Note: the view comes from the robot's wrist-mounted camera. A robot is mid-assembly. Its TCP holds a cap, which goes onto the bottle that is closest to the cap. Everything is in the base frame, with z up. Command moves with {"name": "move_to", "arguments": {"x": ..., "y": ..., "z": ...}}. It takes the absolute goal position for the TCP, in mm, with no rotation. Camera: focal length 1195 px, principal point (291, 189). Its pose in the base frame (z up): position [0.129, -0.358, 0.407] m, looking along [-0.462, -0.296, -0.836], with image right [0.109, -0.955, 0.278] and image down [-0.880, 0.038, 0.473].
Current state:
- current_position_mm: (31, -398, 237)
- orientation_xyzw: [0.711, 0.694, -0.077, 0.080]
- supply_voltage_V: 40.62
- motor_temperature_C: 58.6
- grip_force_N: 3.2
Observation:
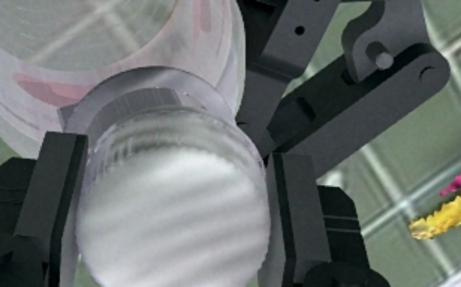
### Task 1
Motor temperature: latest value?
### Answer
58.6 C

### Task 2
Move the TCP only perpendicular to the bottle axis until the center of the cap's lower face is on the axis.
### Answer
{"name": "move_to", "arguments": {"x": 28, "y": -398, "z": 237}}

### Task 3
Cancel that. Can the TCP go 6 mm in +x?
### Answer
{"name": "move_to", "arguments": {"x": 37, "y": -398, "z": 237}}
